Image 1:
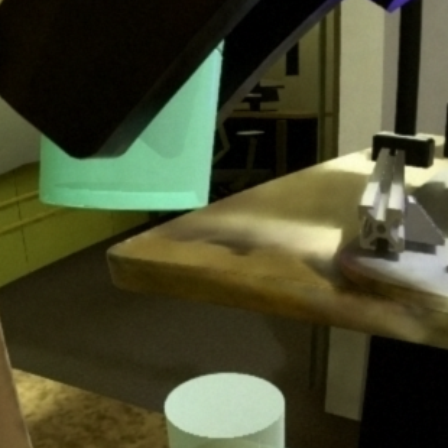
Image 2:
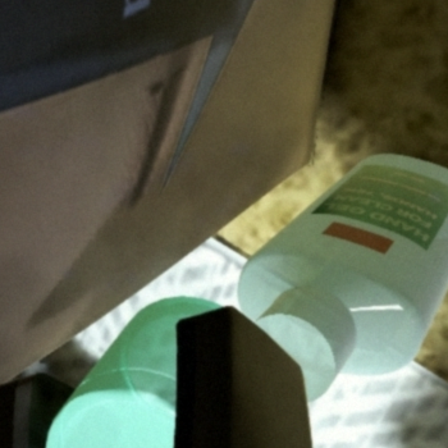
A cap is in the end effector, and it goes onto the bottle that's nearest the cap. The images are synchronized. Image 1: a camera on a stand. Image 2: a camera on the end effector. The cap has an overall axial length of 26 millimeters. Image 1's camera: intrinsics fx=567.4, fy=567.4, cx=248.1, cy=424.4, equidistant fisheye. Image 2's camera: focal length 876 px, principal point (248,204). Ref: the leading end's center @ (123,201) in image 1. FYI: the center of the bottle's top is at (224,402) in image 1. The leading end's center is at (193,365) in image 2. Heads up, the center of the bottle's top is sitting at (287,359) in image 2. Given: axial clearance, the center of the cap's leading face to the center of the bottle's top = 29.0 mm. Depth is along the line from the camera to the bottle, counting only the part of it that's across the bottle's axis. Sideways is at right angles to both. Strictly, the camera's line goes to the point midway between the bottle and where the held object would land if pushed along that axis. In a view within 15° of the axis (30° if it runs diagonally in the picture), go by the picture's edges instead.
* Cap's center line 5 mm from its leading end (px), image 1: (125,164)
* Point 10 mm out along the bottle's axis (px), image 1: (222,340)
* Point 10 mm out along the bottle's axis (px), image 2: (266,386)
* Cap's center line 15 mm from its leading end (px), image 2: (160,422)
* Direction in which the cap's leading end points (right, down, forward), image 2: [0.22, -0.33, 0.92]
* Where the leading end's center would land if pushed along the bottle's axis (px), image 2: (266,289)
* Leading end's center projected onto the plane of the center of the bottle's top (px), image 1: (143,388)
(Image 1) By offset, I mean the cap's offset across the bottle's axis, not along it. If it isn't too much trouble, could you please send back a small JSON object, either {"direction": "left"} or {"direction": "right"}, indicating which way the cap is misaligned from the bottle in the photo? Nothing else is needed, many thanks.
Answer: {"direction": "left"}
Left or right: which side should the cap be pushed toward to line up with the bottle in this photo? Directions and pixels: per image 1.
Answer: right
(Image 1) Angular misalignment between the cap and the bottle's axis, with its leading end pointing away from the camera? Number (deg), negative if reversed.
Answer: -6
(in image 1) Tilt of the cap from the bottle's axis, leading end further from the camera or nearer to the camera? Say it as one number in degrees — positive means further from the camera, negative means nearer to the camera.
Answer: -6
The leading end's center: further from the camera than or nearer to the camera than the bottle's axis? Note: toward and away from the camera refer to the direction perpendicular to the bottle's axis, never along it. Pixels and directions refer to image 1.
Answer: Further
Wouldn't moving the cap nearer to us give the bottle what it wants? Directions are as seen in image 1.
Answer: Yes
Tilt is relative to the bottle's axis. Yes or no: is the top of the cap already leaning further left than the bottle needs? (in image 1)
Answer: no
